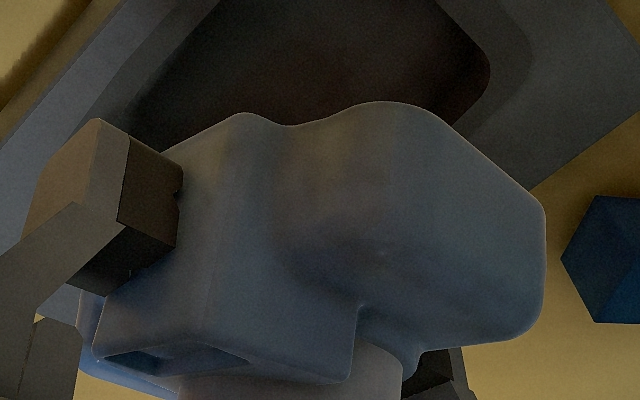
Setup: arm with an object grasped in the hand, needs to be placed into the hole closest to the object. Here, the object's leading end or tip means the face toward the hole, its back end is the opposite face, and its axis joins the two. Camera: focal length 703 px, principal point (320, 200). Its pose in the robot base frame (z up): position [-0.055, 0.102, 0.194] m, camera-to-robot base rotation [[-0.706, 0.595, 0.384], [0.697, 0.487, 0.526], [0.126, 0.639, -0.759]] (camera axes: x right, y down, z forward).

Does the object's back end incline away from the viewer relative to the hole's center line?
Yes
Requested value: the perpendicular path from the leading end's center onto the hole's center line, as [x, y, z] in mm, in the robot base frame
[0.9, -0.2, 0.0]
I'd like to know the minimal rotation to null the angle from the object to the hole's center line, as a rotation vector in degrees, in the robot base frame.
[5, -26, 0]
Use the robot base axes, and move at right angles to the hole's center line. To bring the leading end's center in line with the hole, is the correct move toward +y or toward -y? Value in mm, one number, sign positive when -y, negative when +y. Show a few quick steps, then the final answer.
Move to the right ≈ -0.8 mm, along [-0.76, 0.65, 0.00]
Move away from the viewer ≈ 0.4 mm, along [0.65, 0.76, 0.00]
y: -0.8 × 0.65 + 0.4 × 0.76 = -0.2 mm
=> 0.2
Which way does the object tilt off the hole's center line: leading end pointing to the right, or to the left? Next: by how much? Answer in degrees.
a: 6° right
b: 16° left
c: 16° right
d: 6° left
c
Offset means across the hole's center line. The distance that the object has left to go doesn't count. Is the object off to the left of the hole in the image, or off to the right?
It's off to the right.
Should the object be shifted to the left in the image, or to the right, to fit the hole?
It should be shifted to the left.
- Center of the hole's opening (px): (274, 142)
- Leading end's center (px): (287, 207)
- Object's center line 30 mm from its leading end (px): (258, 365)
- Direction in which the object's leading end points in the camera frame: [0.14, -0.87, 0.47]
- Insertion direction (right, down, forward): [-0.13, -0.64, 0.76]
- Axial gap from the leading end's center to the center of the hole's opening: 21.9 mm
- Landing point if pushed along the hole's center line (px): (277, 140)
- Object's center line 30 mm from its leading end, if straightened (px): (304, 333)
